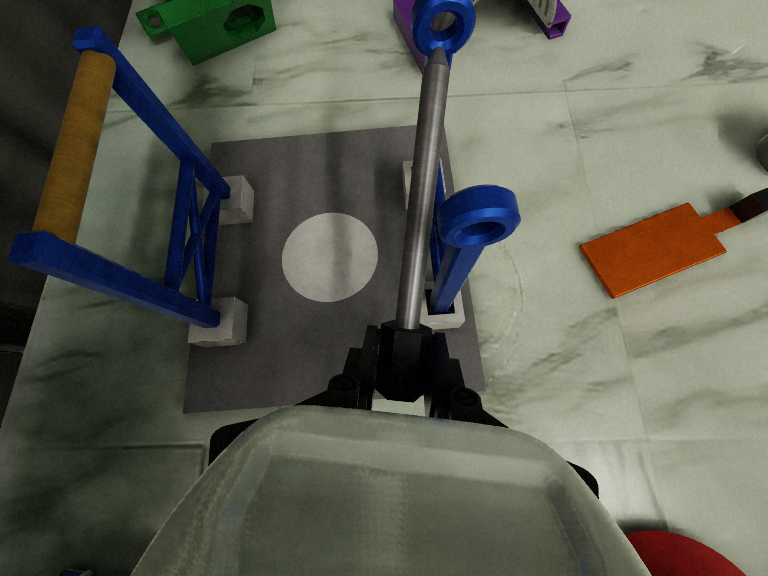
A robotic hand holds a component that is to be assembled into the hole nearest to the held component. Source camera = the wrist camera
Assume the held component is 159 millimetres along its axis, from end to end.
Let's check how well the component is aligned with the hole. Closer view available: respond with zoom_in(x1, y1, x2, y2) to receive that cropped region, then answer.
zoom_in(350, 0, 530, 180)
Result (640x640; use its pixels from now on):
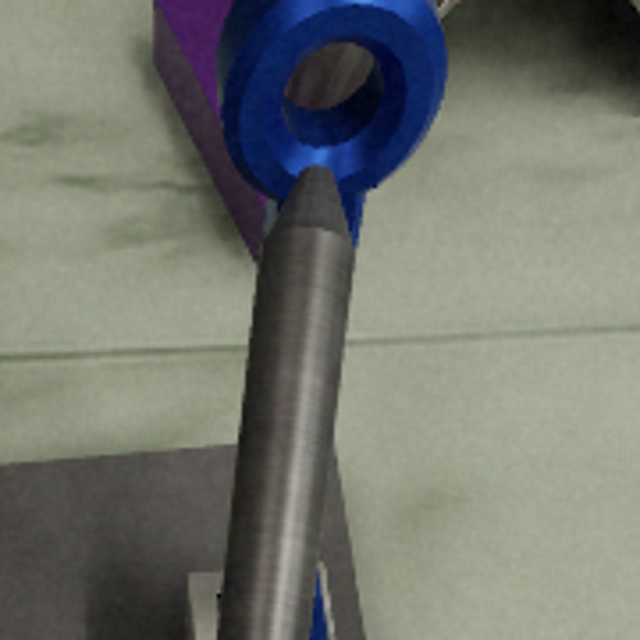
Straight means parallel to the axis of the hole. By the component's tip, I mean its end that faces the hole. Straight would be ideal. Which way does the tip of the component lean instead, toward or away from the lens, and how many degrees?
Toward the lens, 21.9°
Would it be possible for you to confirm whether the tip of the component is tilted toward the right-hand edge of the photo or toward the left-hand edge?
It is tilted toward the right-hand edge.
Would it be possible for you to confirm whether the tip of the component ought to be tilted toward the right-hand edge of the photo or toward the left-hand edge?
It ought to be tilted toward the left-hand edge.
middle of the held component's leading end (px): (316, 172)
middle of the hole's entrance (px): (334, 111)
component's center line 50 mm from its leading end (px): (268, 592)
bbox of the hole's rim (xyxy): [269, 40, 402, 176]
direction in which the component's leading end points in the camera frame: [0.10, -0.99, -0.14]
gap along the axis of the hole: 9 mm
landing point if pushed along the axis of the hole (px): (307, 120)
